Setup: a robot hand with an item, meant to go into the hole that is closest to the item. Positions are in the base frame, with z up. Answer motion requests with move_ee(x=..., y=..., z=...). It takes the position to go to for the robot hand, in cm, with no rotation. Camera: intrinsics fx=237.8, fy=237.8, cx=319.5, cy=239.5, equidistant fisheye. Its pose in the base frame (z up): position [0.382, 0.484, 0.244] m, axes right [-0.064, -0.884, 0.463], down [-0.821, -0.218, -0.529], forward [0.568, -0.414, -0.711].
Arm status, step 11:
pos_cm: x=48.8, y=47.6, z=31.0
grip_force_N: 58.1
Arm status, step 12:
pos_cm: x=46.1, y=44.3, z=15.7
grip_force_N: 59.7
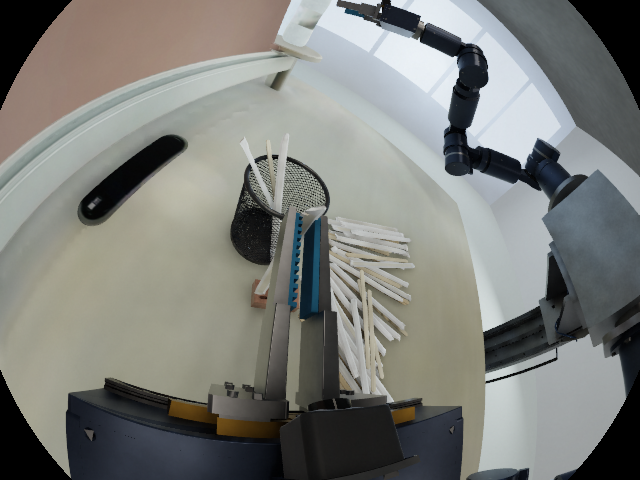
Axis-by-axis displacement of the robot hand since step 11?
x=-2.7, y=-3.3, z=-15.3
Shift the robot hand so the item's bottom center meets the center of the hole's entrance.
move_ee(x=46.1, y=43.6, z=14.7)
